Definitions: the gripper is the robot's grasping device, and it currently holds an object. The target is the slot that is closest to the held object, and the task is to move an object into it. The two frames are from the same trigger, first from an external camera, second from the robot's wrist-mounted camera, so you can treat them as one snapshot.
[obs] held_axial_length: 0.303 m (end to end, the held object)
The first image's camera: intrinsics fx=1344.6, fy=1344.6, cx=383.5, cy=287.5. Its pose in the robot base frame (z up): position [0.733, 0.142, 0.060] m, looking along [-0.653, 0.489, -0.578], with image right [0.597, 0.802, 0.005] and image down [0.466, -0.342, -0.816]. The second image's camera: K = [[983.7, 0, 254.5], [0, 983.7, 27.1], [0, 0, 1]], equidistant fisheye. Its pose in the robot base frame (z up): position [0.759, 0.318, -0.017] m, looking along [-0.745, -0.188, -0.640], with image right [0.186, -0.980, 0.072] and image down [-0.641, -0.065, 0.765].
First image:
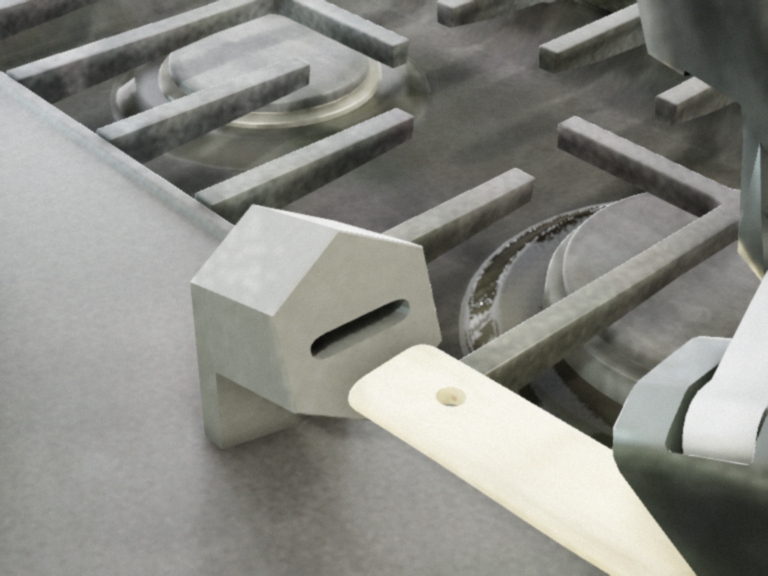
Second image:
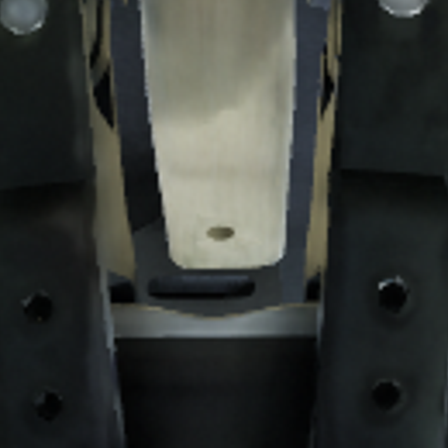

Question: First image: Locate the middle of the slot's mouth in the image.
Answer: [361, 328]
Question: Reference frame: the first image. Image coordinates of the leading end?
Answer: [384, 371]
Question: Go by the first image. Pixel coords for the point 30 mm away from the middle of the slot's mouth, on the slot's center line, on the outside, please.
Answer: [442, 360]
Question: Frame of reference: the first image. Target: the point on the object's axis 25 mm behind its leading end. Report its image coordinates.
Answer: [474, 424]
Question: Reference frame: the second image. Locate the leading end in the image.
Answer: [227, 259]
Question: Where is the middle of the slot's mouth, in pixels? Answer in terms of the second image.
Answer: [201, 287]
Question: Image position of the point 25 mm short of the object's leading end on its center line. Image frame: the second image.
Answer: [225, 207]
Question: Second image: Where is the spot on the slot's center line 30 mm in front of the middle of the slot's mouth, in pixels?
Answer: [221, 270]
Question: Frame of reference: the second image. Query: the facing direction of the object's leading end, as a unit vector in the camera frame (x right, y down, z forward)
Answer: [0.00, 0.65, 0.76]
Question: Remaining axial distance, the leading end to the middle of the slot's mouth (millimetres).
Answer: 13.5 mm
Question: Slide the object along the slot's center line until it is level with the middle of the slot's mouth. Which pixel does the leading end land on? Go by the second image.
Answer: [218, 267]
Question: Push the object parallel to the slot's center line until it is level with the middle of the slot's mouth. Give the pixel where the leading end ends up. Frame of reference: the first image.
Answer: [350, 356]
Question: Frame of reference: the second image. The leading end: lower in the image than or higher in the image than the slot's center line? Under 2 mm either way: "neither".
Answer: Higher
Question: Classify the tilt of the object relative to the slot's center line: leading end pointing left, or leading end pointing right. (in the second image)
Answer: Right
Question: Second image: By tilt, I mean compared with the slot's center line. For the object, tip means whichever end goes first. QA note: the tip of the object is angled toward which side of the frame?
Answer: Right
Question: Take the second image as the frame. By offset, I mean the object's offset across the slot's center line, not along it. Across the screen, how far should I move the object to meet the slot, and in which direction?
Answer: 4.2 mm to the left
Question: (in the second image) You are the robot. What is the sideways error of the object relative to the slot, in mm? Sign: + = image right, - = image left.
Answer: +4.2 mm
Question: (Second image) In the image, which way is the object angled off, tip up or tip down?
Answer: Tip down
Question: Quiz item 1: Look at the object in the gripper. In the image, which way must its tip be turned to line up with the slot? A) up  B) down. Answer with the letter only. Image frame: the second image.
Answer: A
